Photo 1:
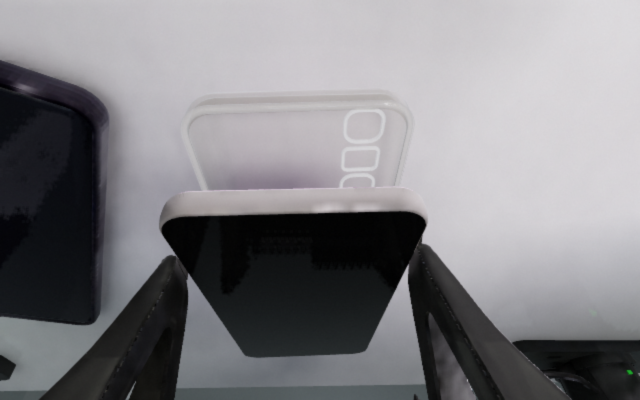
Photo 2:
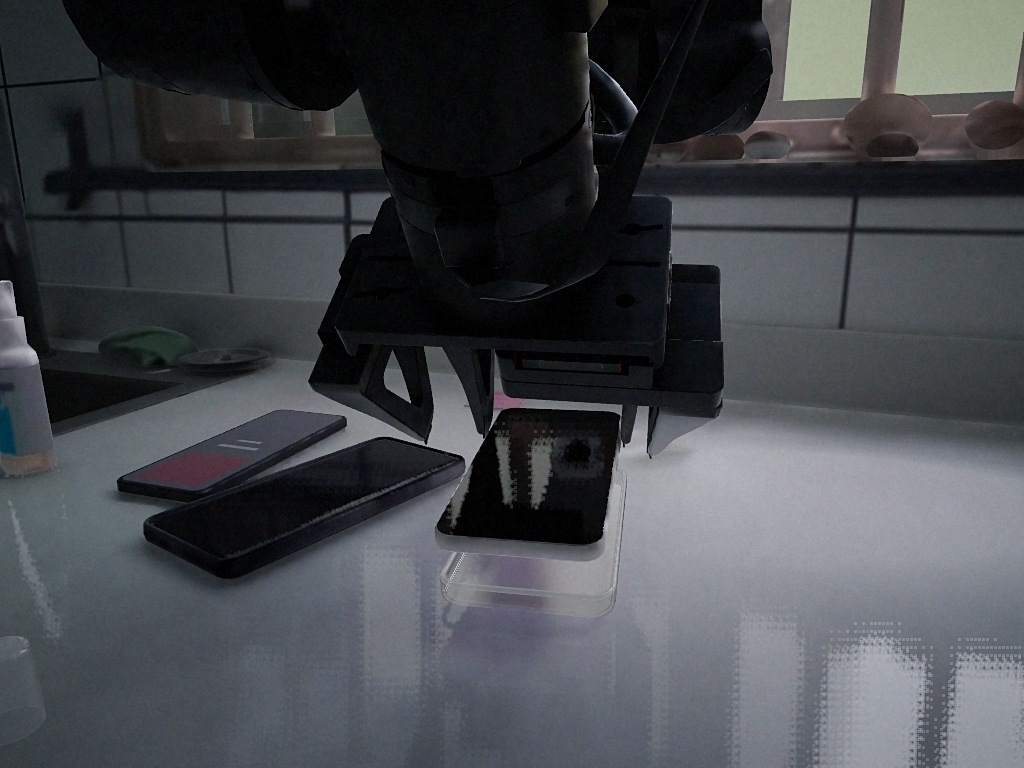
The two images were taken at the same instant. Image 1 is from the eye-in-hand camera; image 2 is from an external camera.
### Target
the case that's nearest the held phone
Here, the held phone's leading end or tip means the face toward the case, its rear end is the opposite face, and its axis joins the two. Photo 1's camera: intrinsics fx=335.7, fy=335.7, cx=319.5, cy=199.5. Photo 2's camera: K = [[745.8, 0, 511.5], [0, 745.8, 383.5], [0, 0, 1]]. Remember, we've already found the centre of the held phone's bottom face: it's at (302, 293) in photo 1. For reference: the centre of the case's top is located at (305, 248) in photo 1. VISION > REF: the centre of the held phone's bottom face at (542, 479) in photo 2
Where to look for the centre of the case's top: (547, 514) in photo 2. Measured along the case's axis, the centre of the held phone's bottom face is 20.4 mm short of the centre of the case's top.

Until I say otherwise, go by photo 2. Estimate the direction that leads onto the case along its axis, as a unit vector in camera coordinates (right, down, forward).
[0.01, 0.97, 0.25]
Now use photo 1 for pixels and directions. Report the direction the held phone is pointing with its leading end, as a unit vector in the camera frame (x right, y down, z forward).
[-0.04, -0.79, 0.61]
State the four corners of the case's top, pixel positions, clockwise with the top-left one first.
(167, 108), (423, 100), (369, 313), (249, 319)
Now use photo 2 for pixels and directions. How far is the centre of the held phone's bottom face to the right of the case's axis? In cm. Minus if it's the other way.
-0.26
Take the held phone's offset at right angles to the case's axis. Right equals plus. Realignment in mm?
2.6 mm
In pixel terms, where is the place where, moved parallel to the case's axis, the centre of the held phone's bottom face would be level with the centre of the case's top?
(542, 517)
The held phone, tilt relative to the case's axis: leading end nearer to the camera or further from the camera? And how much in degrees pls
5° further
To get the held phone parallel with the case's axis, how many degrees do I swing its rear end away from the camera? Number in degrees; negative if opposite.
5
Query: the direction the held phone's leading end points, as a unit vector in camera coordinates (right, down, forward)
[0.03, 0.94, 0.33]
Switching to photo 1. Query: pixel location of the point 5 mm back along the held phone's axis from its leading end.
(302, 305)
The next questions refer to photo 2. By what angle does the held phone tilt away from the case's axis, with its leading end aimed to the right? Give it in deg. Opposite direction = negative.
1
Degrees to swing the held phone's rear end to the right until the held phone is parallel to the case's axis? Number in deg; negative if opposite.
1
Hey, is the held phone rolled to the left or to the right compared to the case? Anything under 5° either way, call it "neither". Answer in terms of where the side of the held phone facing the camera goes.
neither
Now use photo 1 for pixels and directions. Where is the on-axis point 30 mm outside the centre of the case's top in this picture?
(307, 311)
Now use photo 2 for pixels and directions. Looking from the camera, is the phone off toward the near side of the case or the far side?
Near side
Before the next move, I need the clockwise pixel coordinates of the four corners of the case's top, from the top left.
(502, 458), (628, 466), (616, 599), (432, 582)
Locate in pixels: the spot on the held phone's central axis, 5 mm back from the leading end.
(542, 469)
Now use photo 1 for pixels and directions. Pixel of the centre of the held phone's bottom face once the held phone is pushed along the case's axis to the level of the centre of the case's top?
(301, 253)
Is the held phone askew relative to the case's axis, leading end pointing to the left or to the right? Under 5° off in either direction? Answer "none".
none
